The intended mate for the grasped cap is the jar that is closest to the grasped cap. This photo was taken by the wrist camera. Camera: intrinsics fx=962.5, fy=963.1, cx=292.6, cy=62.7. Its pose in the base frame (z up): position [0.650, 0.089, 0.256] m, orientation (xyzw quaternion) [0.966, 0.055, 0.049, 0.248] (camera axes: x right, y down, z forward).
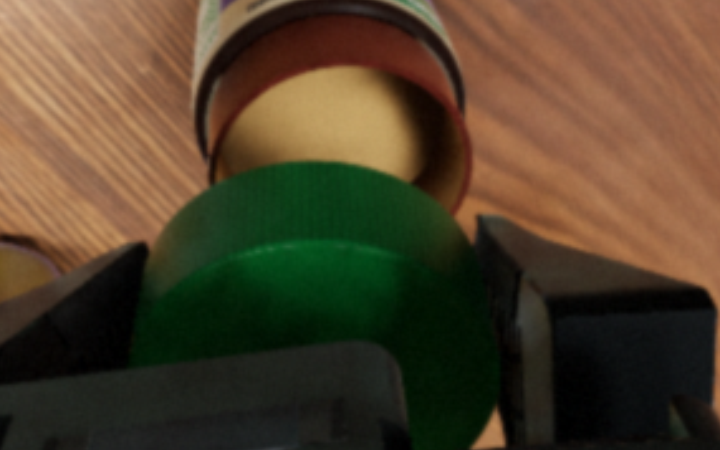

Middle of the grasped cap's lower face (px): x=311, y=300
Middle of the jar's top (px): x=341, y=175
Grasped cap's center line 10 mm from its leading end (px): x=312, y=337
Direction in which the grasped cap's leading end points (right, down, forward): [0.00, -0.48, 0.88]
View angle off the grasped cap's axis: 42°
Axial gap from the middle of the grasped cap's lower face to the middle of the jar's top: 29 mm
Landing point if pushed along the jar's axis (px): x=300, y=210

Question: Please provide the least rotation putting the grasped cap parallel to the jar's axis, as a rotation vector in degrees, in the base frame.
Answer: [0, 4, 0]

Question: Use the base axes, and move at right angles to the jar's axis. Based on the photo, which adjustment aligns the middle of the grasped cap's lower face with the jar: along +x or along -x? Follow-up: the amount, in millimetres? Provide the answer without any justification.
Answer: +x, 8 mm

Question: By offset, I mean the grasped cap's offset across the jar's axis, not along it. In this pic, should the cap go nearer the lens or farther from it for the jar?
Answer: Nearer

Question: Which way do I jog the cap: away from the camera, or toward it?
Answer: toward

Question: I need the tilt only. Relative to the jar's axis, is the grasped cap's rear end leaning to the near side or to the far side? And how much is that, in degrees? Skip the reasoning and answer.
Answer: Near side, 1°

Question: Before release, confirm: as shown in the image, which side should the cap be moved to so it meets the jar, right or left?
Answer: Right

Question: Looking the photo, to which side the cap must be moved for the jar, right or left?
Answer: Right

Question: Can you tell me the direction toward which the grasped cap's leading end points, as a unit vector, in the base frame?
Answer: [0.07, 0.00, -1.00]
